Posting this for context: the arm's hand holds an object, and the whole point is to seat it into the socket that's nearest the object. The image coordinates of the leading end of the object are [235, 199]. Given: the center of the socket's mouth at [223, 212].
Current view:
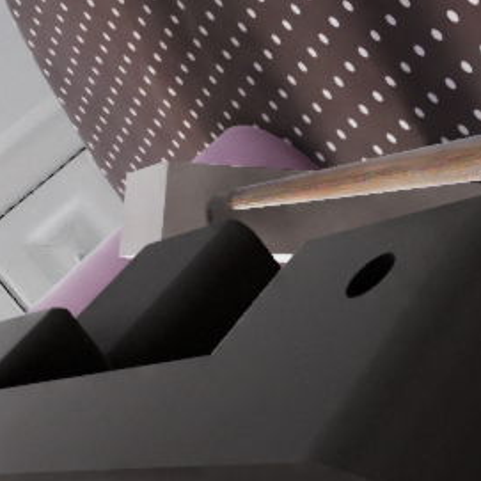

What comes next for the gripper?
Tilt the object's rear end 3 degrees nearer to the camera, pivoting on its leading end. Shift the object 2.4 mm toward the bottom of the picture and 2.0 mm nearer to the camera. Then push it straight in.
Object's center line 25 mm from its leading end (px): [285, 190]
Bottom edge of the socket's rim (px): [226, 232]
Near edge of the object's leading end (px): [226, 201]
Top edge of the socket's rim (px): [220, 192]
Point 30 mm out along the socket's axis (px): [275, 201]
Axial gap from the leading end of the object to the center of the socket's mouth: 3.9 mm
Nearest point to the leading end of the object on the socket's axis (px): [229, 211]
